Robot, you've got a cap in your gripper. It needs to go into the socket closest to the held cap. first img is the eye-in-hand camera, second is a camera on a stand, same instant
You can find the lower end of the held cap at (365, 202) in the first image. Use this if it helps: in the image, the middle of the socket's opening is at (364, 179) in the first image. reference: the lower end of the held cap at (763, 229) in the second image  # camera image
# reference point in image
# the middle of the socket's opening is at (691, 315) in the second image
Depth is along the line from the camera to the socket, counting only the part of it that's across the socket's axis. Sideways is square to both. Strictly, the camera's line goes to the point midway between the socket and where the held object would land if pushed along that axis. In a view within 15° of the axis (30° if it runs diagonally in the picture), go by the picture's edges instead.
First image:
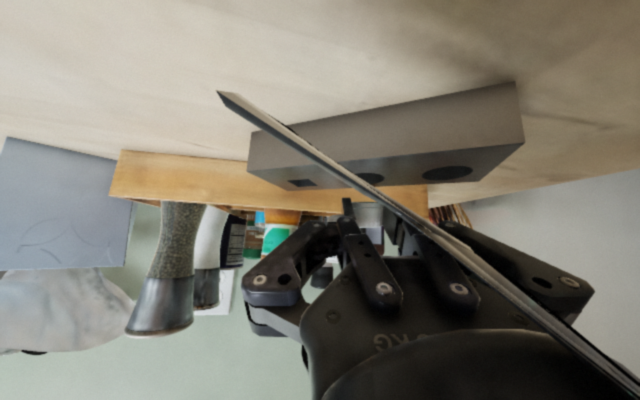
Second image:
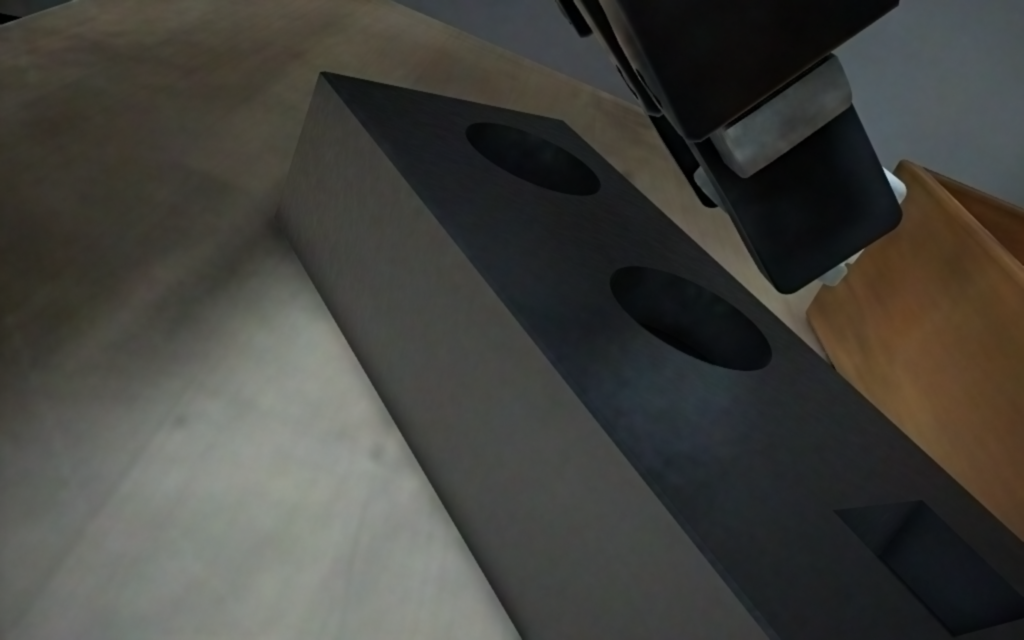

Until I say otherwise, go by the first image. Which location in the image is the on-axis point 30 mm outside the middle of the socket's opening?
(364, 215)

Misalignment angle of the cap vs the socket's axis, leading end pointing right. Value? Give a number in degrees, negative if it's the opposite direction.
0

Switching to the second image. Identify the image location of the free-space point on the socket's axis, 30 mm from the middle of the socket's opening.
(775, 164)

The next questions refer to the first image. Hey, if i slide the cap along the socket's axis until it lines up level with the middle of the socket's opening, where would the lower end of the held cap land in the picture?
(365, 181)

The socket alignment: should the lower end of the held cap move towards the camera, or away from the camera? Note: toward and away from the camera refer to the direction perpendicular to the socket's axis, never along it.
towards

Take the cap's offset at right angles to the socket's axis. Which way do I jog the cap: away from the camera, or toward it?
toward

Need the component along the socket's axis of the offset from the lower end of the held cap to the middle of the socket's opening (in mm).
19

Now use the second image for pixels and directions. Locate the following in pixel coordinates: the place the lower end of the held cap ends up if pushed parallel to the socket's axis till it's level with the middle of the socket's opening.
(712, 318)

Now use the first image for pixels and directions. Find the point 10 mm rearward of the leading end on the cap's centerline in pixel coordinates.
(364, 214)

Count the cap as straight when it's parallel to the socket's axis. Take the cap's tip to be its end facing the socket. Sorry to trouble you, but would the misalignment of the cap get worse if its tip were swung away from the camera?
No

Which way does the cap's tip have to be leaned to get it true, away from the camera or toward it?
Away

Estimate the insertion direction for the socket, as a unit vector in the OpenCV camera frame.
[0.05, -0.98, 0.20]
